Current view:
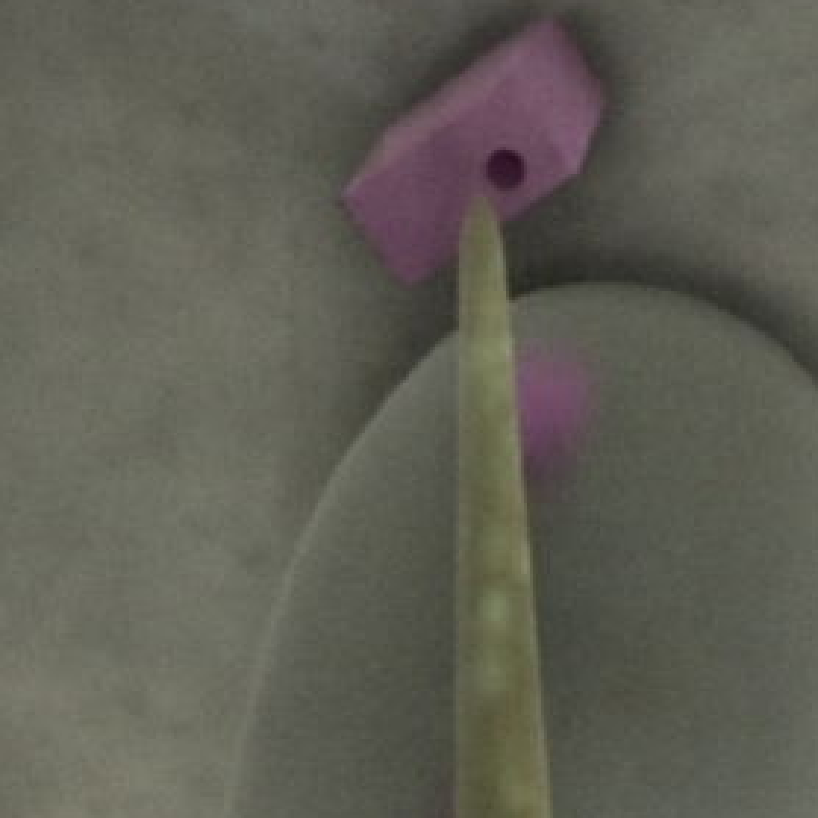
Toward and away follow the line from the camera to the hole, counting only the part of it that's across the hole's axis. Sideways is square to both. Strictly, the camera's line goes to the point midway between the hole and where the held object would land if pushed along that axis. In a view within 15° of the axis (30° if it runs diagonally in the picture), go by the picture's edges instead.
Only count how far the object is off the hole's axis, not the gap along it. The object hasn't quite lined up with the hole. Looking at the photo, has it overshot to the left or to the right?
It has overshot to the left.

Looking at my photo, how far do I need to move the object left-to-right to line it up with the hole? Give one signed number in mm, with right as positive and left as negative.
+1.0 mm

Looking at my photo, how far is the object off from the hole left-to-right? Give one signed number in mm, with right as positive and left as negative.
-1.0 mm

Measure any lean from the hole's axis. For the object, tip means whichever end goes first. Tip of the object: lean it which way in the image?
Right

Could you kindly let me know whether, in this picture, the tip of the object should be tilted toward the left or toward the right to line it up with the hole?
The tip should be tilted toward the right.

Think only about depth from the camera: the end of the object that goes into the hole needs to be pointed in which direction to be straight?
Toward the camera

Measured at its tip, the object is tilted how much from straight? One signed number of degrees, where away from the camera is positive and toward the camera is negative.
+6°

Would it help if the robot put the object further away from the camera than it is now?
No
